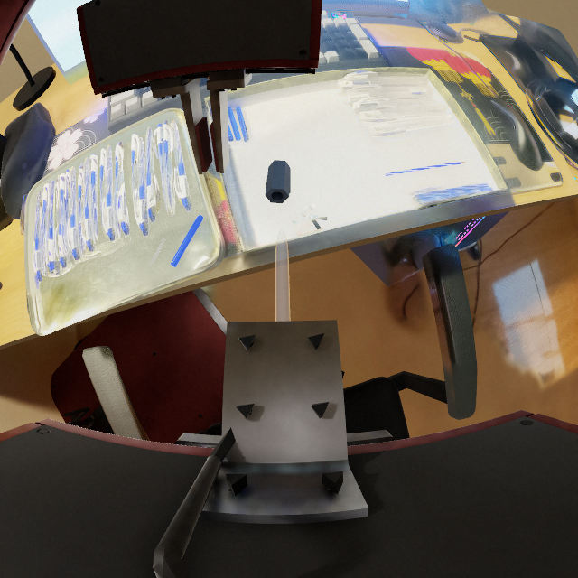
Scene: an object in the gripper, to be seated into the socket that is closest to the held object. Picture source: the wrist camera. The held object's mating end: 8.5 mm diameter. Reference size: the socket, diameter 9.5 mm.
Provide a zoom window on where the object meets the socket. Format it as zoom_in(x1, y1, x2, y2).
zoom_in(240, 170, 340, 270)
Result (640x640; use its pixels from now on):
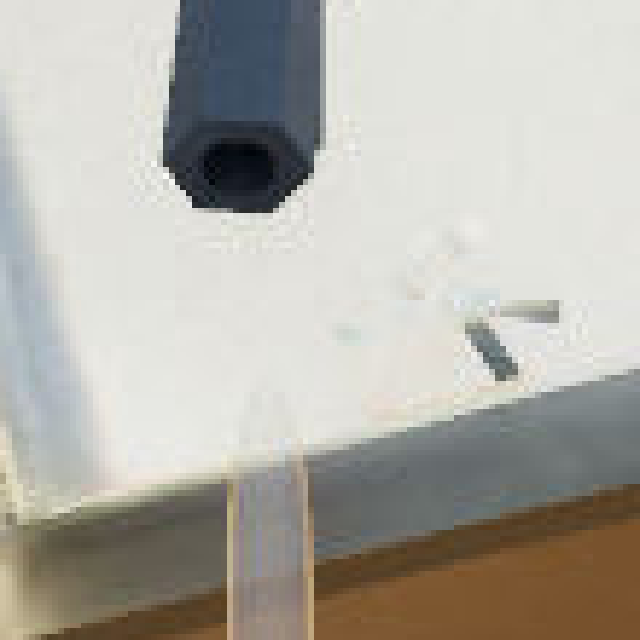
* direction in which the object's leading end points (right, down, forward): [-0.02, -0.89, 0.45]
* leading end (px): (267, 389)
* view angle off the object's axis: 52°

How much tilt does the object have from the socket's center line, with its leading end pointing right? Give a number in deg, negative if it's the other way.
-3
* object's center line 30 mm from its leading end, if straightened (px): (253, 620)
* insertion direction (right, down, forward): [0.03, -0.90, 0.44]
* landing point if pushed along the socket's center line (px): (280, 180)
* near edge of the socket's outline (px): (239, 140)
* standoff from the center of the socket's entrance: 33 mm
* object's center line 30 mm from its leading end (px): (269, 619)
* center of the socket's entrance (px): (237, 168)
